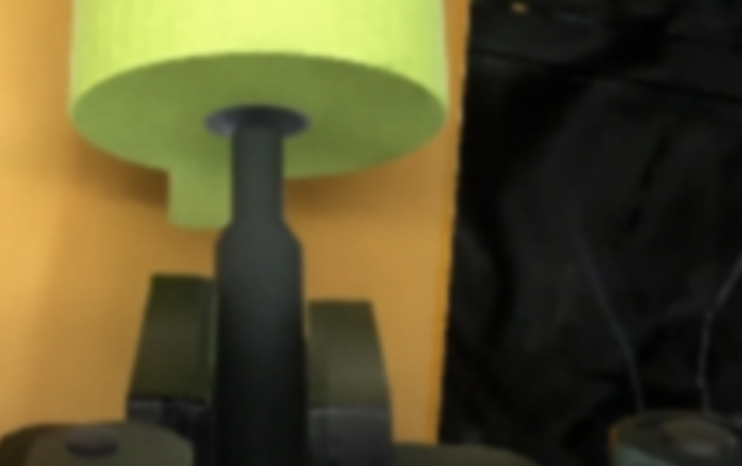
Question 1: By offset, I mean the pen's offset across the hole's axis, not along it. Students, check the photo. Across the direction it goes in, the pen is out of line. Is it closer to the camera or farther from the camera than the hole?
Closer
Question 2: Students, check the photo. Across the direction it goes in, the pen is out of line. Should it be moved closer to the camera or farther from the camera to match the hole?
Farther
